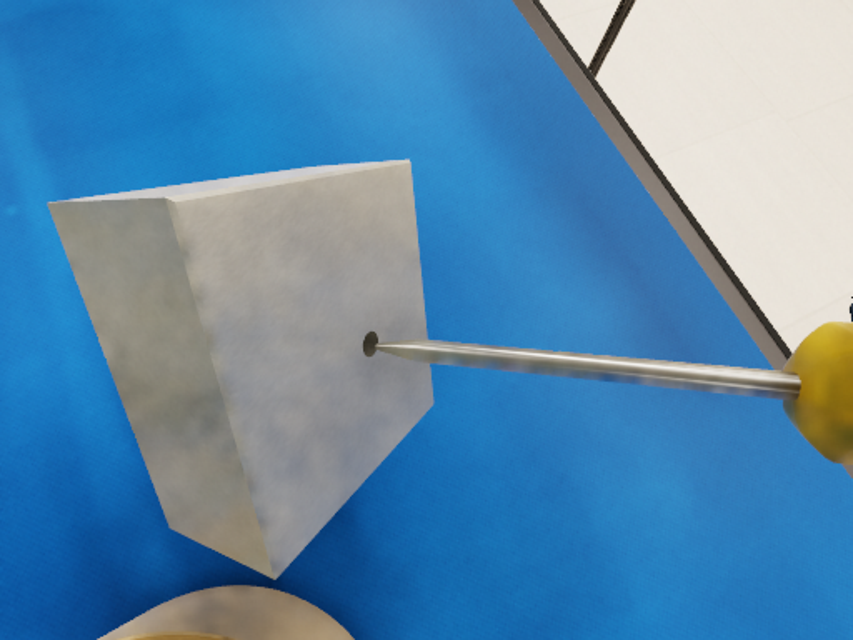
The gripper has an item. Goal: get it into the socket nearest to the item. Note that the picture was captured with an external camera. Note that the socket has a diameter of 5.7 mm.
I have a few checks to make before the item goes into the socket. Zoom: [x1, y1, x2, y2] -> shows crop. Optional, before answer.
[340, 280, 540, 480]
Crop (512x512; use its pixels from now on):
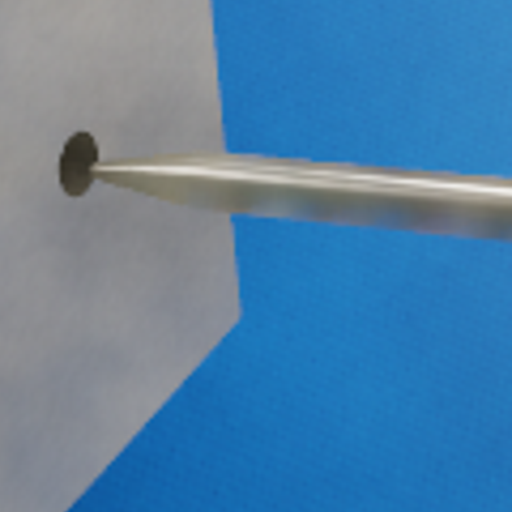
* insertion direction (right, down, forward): [-0.88, -0.10, 0.47]
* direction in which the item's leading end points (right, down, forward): [-0.96, -0.08, 0.28]
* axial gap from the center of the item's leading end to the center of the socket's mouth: 1.8 mm
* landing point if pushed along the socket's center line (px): [76, 167]
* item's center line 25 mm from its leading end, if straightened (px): [377, 212]
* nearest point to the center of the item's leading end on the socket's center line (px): [96, 166]

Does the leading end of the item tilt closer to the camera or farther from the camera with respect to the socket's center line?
closer

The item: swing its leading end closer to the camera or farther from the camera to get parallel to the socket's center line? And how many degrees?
farther, 11.4 deg

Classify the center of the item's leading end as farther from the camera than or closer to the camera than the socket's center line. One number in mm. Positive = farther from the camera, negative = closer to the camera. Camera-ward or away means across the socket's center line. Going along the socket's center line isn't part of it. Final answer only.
-0.3

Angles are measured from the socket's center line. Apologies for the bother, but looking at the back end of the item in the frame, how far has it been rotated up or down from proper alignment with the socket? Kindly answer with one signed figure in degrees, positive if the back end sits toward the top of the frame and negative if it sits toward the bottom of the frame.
+2.5°

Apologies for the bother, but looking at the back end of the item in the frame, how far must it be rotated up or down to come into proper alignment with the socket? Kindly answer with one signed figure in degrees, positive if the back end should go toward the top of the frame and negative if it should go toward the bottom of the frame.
-2.5°

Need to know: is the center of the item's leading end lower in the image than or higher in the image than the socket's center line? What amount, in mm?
lower, 0.3 mm
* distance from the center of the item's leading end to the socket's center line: 0.4 mm
